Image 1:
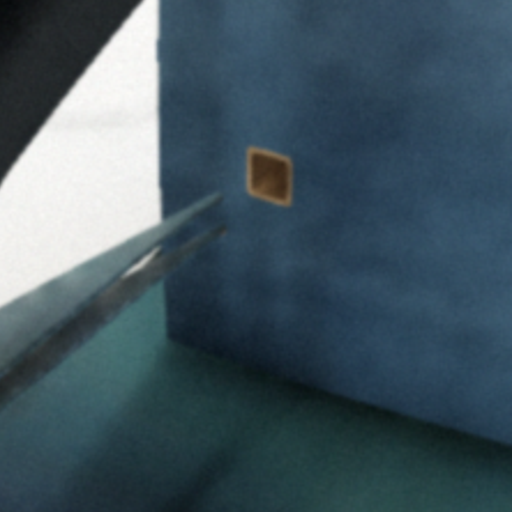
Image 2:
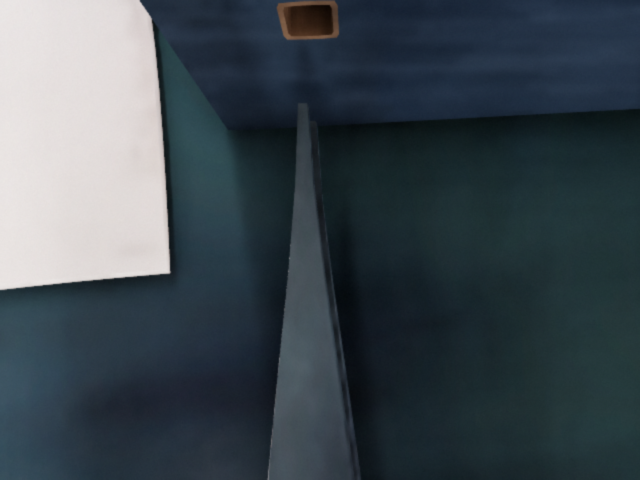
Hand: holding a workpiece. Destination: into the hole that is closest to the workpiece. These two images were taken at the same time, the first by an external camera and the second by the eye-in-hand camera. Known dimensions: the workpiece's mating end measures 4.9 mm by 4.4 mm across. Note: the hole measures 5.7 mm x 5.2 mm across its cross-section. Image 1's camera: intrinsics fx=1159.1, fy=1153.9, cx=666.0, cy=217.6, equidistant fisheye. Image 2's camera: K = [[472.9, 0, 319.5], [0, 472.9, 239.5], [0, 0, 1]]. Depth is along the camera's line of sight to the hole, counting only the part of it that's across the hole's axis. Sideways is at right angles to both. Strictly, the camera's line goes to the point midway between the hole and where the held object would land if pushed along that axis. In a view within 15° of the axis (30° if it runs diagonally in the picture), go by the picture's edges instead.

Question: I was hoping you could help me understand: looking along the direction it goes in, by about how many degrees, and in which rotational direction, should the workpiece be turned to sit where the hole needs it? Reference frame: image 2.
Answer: 9° clockwise
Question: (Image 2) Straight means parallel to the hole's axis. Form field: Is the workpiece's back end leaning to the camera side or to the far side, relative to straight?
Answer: The back end leans 5° to the camera side.
